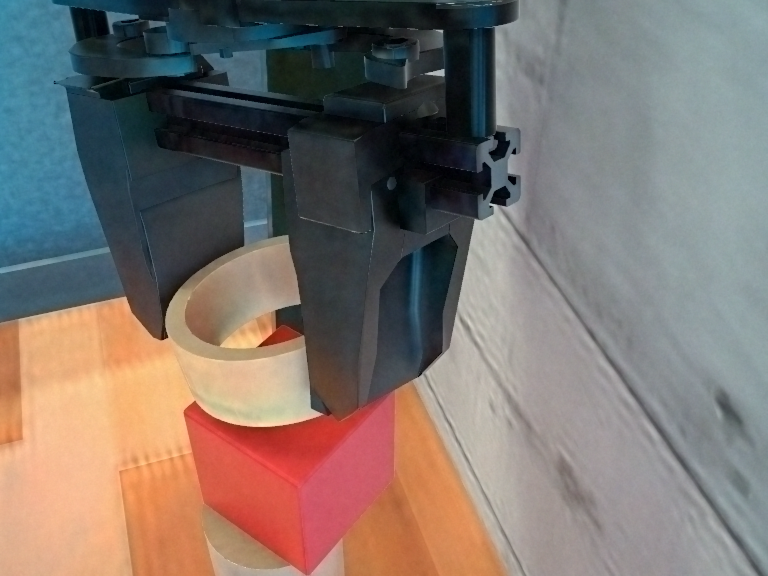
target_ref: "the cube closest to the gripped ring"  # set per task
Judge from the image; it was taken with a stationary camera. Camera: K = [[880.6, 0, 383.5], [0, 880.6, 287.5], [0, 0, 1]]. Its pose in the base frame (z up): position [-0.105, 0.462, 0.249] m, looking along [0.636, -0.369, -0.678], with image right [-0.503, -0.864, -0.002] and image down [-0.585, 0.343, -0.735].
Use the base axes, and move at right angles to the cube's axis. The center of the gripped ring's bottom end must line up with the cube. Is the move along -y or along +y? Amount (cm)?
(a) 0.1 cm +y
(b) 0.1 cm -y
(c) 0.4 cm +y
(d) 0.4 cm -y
c

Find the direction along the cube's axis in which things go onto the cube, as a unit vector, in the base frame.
[0.00, 0.00, -1.00]

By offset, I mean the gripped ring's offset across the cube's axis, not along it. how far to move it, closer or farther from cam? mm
closer, 6 mm

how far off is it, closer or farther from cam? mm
farther, 6 mm

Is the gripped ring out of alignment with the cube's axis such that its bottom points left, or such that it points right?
right

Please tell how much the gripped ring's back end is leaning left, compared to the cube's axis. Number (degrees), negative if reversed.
9

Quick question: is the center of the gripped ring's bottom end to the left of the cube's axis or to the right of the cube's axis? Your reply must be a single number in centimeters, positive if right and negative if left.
0.1

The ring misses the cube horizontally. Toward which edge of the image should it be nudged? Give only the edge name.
left

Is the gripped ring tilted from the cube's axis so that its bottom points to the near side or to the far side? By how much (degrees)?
near side, 11°

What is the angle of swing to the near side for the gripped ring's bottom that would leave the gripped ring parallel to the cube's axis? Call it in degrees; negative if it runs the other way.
-11

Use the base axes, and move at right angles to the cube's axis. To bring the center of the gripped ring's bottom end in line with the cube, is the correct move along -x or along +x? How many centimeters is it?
-x, 0.5 cm

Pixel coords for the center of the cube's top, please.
[290, 397]

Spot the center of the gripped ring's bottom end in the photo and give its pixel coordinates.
[293, 353]

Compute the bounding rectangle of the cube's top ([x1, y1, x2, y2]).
[179, 321, 397, 488]

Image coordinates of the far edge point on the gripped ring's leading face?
[289, 296]

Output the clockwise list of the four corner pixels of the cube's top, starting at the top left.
[179, 410], [283, 321], [397, 385], [298, 488]

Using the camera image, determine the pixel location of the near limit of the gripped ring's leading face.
[297, 423]

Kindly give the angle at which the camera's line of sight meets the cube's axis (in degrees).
41°

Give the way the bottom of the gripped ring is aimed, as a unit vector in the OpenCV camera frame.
[0.19, 0.82, 0.54]

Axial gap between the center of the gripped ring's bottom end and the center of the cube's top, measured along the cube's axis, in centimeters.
0.5 cm

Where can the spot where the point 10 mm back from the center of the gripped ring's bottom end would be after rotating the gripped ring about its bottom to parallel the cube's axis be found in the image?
[289, 316]

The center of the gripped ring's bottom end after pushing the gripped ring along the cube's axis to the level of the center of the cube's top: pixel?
[295, 372]
